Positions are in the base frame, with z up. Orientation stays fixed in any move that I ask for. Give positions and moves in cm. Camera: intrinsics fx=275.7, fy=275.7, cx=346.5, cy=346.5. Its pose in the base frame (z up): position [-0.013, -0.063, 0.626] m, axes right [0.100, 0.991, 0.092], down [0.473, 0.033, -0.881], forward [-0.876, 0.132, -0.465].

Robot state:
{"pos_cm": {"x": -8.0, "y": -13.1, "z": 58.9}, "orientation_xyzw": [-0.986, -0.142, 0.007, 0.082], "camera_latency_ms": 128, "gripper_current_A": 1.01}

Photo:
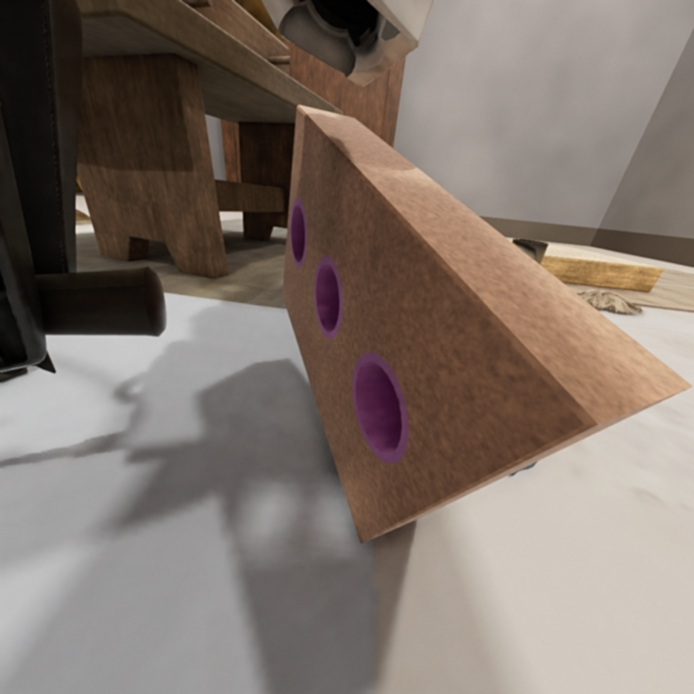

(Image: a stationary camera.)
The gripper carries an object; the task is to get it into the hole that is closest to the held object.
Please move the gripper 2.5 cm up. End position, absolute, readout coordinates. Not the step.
{"x": -8.0, "y": -13.1, "z": 61.4}
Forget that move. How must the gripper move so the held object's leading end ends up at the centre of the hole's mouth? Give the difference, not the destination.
{"x": -1.8, "y": 4.5, "z": -0.2}
